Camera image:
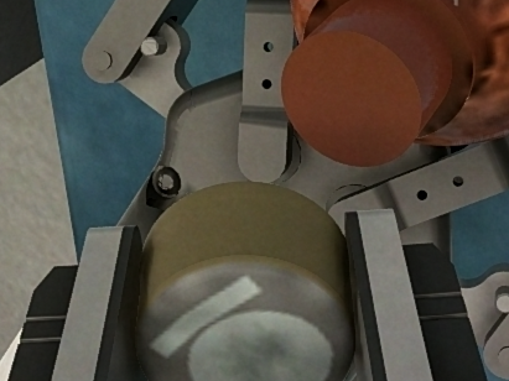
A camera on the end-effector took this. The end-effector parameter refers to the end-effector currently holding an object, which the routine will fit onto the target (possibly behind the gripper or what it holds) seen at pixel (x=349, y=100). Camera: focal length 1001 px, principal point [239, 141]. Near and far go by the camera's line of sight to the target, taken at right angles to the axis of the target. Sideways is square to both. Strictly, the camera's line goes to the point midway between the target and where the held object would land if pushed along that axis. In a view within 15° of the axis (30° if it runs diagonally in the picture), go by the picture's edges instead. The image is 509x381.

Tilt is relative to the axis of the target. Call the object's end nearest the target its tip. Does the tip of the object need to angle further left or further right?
Further right
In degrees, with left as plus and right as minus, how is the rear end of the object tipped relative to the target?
-22.0°
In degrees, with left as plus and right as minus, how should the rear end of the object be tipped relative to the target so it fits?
+22.0°
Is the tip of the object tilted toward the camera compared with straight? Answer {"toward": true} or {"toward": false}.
{"toward": false}
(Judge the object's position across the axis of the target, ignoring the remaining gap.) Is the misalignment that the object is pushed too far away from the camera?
Yes
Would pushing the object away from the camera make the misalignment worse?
Yes
